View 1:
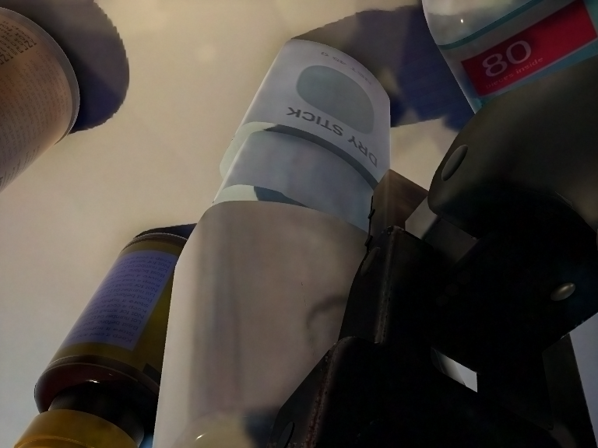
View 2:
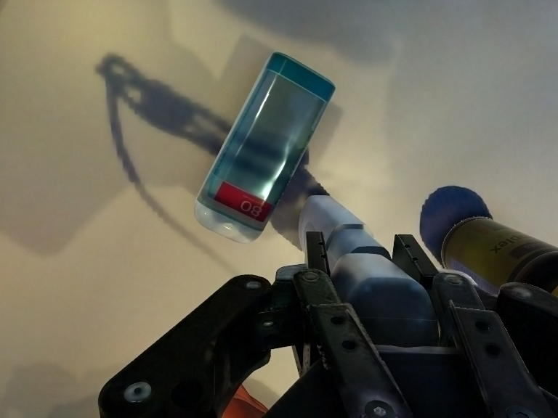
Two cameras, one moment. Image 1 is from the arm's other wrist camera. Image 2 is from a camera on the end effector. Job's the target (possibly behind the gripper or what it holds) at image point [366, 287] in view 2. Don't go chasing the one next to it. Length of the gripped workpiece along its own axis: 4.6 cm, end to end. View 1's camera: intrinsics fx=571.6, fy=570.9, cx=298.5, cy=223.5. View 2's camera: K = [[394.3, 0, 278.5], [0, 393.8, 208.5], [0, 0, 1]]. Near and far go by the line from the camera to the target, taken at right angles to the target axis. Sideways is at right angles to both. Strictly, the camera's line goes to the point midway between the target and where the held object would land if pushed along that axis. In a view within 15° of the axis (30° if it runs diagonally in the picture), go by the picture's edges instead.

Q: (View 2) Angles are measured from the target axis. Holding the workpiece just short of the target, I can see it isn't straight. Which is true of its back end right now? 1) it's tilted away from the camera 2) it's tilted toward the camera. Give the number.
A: 2
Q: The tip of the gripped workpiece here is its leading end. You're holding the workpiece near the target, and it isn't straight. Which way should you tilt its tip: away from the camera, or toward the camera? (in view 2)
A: toward
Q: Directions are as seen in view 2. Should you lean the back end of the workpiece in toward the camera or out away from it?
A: away
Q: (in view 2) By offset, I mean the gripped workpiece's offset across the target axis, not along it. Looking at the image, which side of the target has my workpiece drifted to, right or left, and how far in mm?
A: Left, 7 mm
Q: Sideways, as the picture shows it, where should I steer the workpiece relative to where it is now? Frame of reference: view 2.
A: Further right
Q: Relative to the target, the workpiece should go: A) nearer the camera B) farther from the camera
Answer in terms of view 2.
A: B
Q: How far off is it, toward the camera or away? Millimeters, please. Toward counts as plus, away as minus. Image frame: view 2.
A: +6 mm
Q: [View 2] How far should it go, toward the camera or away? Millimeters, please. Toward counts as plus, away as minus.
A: -6 mm
